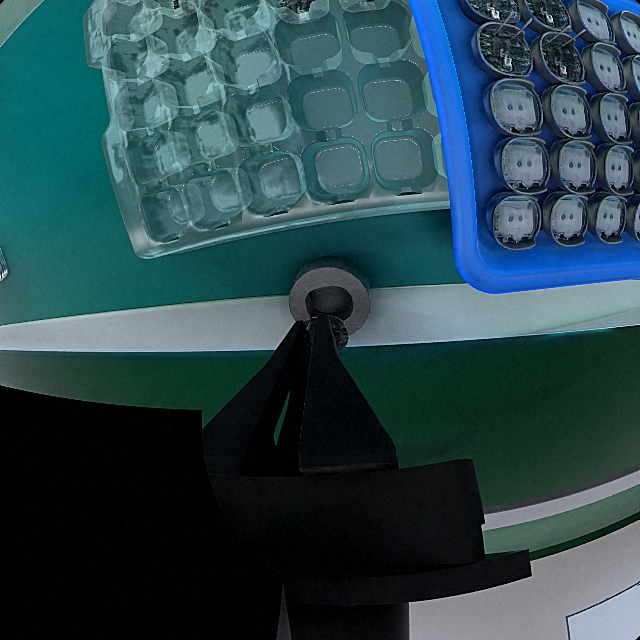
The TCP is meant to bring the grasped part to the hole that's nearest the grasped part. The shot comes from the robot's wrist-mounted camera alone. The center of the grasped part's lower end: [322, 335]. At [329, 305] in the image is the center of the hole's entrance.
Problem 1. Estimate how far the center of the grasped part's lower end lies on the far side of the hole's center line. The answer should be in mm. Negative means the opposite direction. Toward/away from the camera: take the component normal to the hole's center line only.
+3.5
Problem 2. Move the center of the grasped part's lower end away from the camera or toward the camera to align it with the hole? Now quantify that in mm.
Toward, 3.5 mm
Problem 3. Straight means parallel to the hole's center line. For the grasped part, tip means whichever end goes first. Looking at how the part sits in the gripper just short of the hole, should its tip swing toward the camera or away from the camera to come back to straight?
Its tip should swing 7° toward the camera.
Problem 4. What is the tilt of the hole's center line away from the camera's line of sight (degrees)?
29 deg
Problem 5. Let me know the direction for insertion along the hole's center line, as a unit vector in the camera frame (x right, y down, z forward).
[0.12, -0.51, 0.85]
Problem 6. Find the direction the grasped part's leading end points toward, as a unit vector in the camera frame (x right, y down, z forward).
[0.10, -0.40, 0.91]
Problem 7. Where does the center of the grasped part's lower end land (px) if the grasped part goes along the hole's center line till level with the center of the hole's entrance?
[328, 310]
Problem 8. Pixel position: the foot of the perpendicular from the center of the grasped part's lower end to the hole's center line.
[324, 329]
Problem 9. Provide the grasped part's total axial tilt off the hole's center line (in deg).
7 deg
